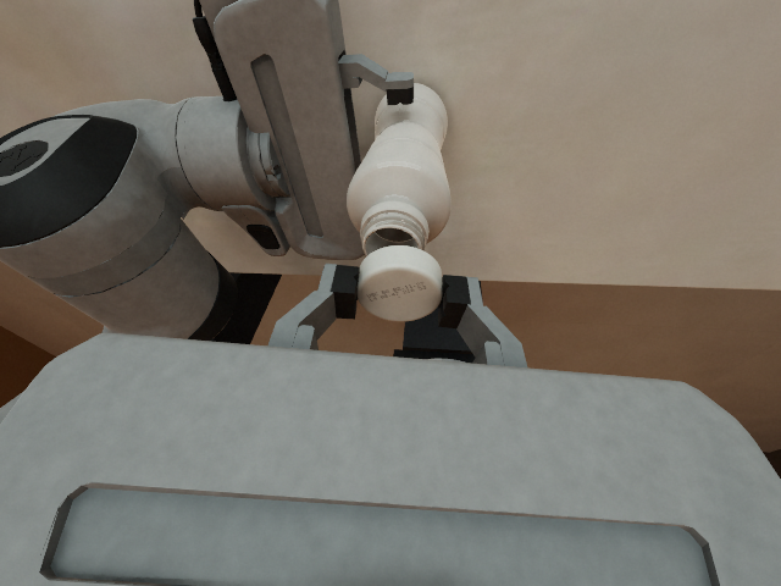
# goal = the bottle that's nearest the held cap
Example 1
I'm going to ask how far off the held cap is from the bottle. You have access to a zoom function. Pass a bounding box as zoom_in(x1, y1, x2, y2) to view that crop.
zoom_in(320, 130, 520, 330)
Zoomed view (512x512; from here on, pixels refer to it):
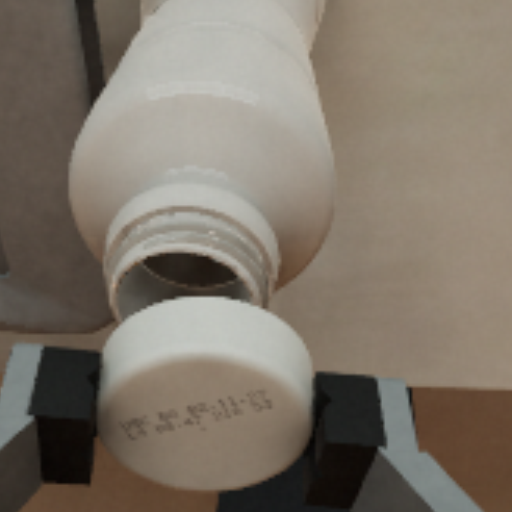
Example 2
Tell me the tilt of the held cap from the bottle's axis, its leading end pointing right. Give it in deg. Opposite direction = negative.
-3.1
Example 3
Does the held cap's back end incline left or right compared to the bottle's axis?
right
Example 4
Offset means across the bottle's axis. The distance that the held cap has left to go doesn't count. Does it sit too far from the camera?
No.
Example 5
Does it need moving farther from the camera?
Yes.
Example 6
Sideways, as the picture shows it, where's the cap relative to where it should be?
Too far right
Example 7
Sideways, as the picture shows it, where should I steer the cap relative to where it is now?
Further left
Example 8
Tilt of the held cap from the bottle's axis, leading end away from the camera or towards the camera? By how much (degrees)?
1.3 degrees away
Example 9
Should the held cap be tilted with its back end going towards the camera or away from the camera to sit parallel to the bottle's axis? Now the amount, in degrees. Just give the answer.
1.3 degrees away
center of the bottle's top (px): [184, 309]
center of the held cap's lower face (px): [205, 376]
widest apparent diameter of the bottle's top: 153 px
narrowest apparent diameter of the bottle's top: 114 px
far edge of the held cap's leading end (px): [194, 443]
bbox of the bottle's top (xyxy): [108, 246, 260, 362]
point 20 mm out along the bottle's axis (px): [173, 375]
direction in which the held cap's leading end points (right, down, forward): [0.05, -0.75, 0.66]
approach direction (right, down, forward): [0.11, -0.76, 0.64]
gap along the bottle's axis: 29.8 mm
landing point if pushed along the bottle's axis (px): [217, 272]
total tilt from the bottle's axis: 3.3 degrees
